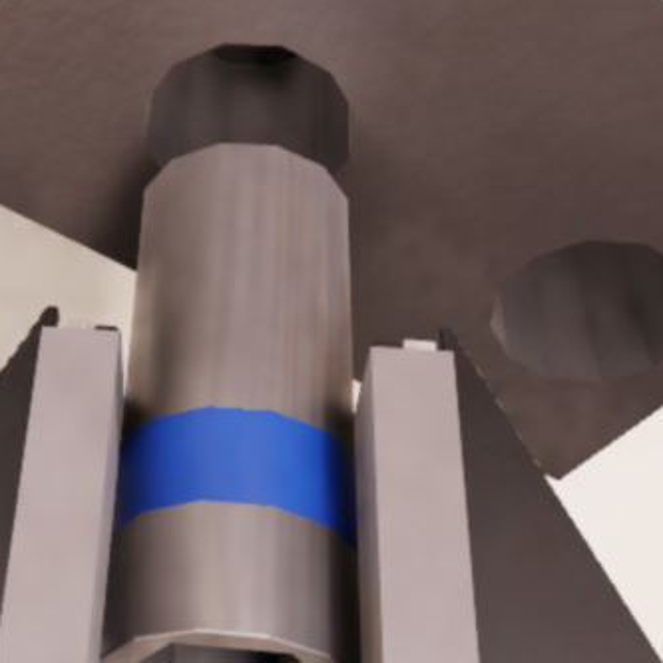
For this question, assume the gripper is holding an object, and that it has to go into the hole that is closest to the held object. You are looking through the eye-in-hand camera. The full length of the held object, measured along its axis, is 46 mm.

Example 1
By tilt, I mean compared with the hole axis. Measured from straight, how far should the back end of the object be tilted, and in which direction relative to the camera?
10°, toward the camera

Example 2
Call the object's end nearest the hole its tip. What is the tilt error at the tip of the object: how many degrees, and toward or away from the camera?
10° toward the camera

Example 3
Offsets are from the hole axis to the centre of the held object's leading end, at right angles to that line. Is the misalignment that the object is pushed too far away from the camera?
Yes

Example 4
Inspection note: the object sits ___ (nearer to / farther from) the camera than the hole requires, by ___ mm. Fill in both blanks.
Farther from, 5 mm

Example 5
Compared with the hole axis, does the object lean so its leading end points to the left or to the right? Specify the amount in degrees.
1° left
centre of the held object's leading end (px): (243, 208)
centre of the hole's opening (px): (247, 130)
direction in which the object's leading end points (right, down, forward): [0.12, -0.76, 0.64]
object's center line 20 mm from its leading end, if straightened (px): (234, 361)
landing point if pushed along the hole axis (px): (246, 168)
